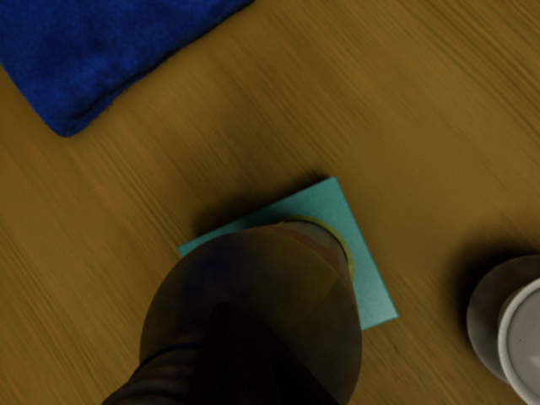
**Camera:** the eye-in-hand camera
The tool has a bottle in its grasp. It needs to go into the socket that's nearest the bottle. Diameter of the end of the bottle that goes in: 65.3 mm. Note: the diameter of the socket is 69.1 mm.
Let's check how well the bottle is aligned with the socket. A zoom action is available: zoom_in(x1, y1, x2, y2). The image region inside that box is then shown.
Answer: zoom_in(190, 170, 400, 380)
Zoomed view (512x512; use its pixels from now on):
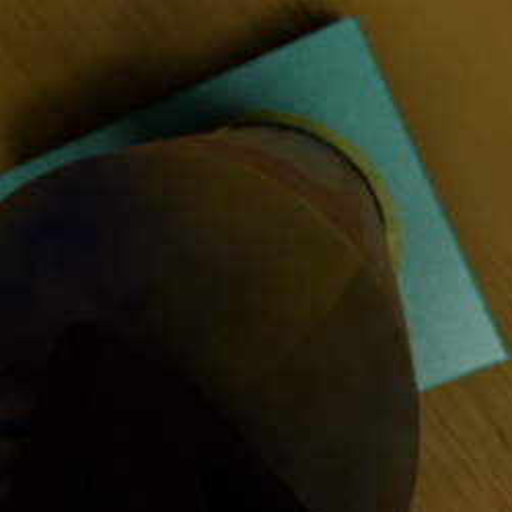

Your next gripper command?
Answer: It's lined up and straight, so guide it straight in.

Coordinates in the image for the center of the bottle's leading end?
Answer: (263, 245)

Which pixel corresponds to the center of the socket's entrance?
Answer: (262, 245)

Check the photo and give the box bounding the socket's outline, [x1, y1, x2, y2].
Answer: [142, 122, 387, 369]

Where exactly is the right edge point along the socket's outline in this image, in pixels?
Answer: (388, 249)

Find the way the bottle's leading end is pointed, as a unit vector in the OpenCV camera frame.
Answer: [0.18, 0.03, 0.98]

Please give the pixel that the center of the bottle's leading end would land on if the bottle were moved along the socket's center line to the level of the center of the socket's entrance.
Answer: (265, 242)

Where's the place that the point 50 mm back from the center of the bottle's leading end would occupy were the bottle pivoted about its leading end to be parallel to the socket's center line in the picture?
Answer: (241, 284)
